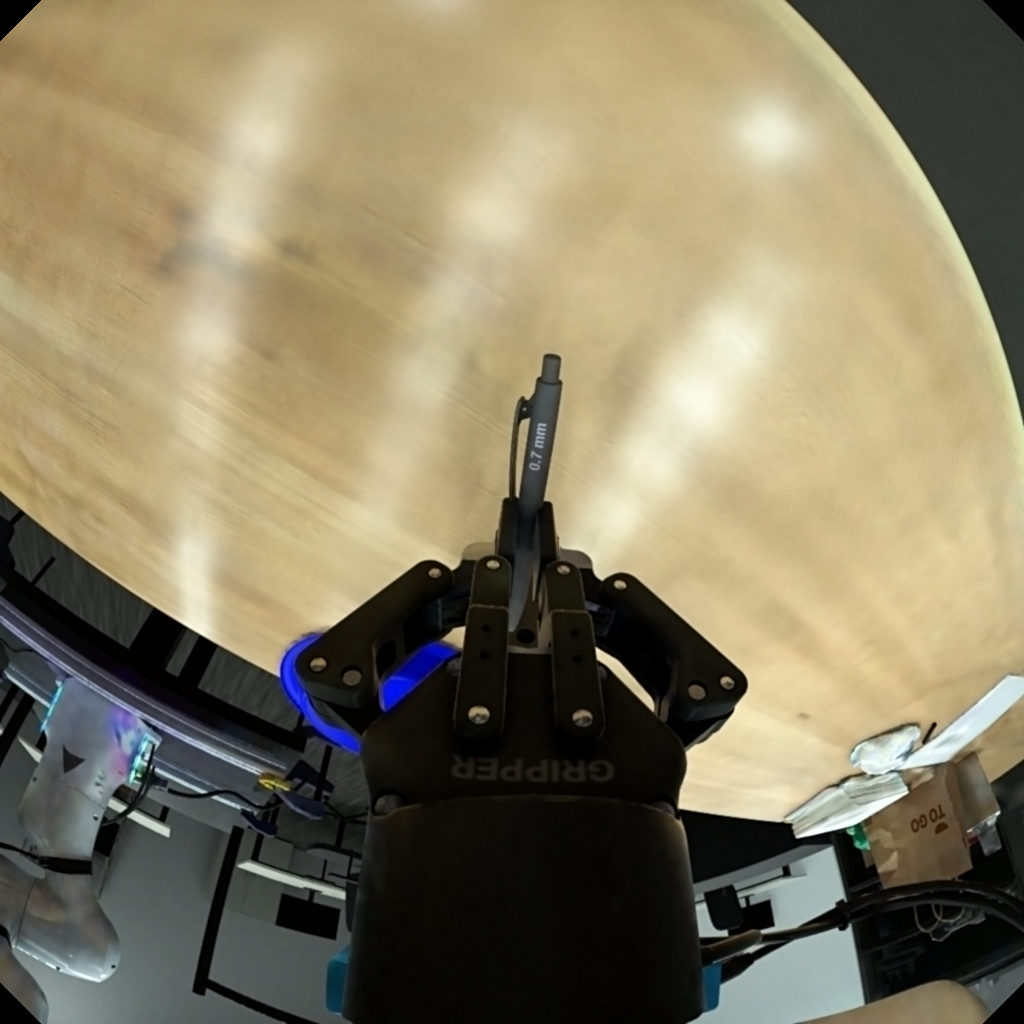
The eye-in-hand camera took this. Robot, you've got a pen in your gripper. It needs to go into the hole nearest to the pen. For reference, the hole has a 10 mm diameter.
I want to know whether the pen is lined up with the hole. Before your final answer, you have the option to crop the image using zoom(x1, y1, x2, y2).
zoom(460, 580, 560, 680)
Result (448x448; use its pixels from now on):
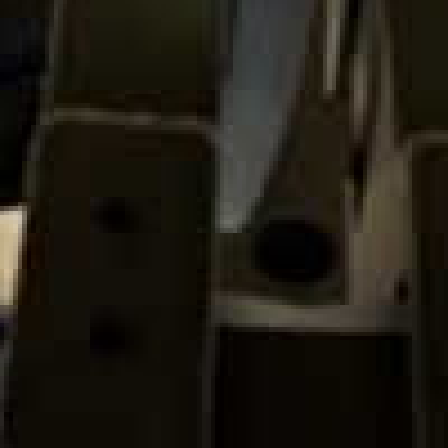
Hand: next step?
Shift the pen 8.0 mm right and 3.2 mm away from the camera. Then slide it straight in.
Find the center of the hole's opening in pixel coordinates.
(294, 251)
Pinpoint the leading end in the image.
(227, 219)
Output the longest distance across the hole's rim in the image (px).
86 px
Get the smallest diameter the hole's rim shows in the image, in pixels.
66 px
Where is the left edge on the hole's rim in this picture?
(251, 244)
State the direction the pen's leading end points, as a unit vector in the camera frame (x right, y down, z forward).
[-0.09, 0.81, 0.58]
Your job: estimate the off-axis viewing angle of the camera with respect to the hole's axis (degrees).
39°
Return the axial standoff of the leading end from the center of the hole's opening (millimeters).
7.8 mm
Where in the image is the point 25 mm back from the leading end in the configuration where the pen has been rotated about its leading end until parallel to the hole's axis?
(248, 65)
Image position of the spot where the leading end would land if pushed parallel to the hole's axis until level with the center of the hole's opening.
(221, 262)
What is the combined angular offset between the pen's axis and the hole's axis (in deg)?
0°
